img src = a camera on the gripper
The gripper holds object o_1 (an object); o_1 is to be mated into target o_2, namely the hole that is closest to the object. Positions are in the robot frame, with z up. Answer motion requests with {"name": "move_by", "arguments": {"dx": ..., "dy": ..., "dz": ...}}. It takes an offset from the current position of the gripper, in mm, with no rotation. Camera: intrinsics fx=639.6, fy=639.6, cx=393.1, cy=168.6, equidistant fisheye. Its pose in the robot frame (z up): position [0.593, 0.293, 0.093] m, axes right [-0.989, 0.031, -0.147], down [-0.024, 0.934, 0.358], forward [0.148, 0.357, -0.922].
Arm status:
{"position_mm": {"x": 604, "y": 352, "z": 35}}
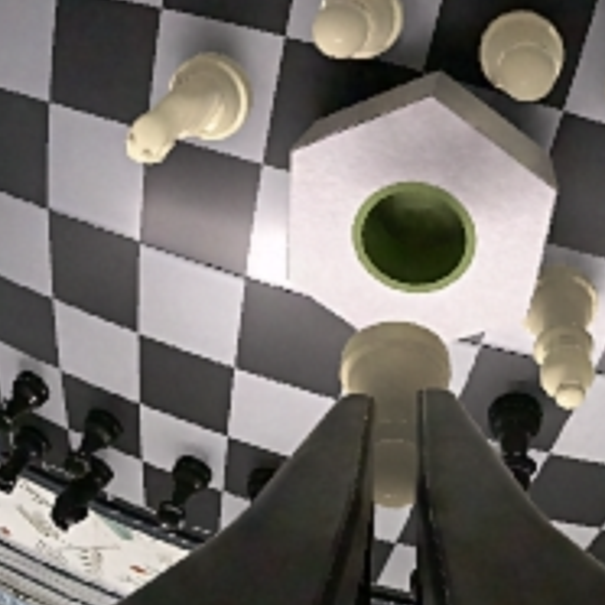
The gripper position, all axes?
{"x": 604, "y": 352, "z": 35}
